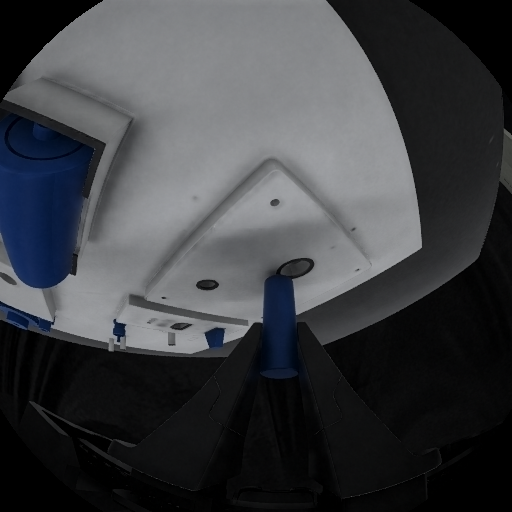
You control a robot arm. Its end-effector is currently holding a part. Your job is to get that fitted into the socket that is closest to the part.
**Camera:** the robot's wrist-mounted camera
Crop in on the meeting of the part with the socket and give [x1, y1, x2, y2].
[200, 240, 360, 400]
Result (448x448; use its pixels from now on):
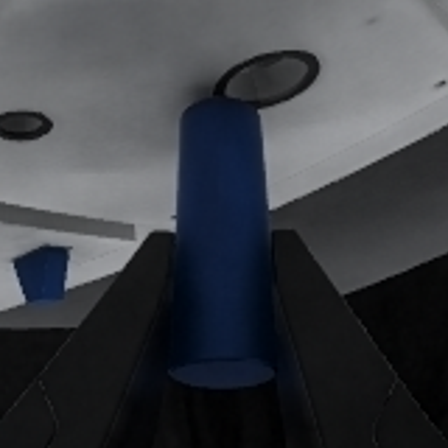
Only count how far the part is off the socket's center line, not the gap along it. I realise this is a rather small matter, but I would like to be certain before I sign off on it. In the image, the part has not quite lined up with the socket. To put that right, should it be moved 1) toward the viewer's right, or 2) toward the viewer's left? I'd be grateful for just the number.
1
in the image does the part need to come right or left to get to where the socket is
right
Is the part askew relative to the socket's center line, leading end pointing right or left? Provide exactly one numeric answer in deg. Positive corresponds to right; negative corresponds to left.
8
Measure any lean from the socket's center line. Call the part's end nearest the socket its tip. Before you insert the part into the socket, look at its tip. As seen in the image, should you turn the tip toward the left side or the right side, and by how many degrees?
The left side, 8 degrees
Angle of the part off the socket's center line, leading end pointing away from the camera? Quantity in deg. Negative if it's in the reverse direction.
17
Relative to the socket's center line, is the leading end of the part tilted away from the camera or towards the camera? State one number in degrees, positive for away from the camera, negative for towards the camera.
17
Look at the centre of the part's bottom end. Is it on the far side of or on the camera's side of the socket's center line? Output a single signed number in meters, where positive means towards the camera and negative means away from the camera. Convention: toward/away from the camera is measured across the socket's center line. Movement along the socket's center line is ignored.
-0.0014
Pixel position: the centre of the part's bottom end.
(220,122)
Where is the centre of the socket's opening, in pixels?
(267,82)
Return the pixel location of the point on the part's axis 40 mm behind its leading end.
(222,316)
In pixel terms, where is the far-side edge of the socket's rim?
(270,101)
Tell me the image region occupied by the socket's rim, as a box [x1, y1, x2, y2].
[225, 57, 308, 104]
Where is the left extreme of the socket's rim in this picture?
(225,93)
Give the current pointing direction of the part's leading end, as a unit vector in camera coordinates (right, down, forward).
[0.06, -0.66, 0.75]
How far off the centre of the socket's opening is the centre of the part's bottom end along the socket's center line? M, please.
0.0051 m
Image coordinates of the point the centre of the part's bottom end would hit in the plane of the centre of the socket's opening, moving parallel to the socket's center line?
(214,99)
